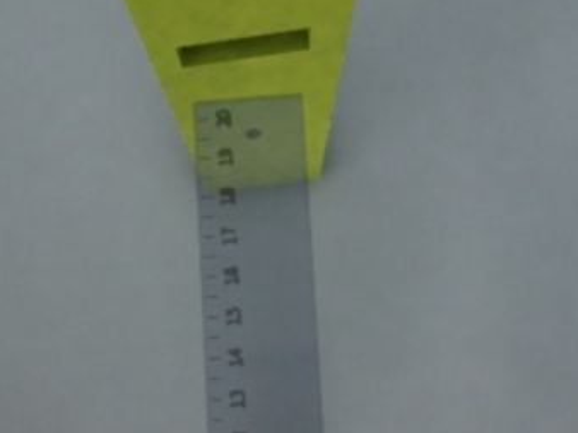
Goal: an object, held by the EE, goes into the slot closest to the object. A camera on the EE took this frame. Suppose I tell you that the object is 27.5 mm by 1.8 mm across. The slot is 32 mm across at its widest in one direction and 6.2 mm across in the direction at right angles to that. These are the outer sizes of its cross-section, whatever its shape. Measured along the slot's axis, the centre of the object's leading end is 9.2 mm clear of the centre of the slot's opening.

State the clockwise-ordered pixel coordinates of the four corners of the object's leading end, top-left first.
[192, 101], [302, 92], [301, 97], [193, 106]
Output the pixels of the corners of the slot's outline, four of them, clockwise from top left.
[175, 47], [311, 27], [309, 49], [182, 67]
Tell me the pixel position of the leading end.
[247, 99]
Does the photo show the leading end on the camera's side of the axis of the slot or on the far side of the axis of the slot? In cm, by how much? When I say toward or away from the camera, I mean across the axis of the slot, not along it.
far side, 0.46 cm
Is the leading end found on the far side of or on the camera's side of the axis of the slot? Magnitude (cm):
far side, 0.46 cm
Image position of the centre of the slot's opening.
[243, 48]
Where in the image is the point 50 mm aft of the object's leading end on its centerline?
[257, 295]
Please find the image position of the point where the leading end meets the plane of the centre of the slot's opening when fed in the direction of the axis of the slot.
[245, 63]
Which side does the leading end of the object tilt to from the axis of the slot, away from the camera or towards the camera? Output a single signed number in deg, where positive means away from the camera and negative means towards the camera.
3
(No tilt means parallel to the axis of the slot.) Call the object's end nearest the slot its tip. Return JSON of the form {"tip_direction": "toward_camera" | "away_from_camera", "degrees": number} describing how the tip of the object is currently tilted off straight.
{"tip_direction": "away_from_camera", "degrees": 3}
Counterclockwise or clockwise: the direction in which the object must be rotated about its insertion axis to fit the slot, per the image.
counterclockwise
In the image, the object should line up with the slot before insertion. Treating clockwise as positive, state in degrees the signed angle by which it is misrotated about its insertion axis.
+3°
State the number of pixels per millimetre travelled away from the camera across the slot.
3.4
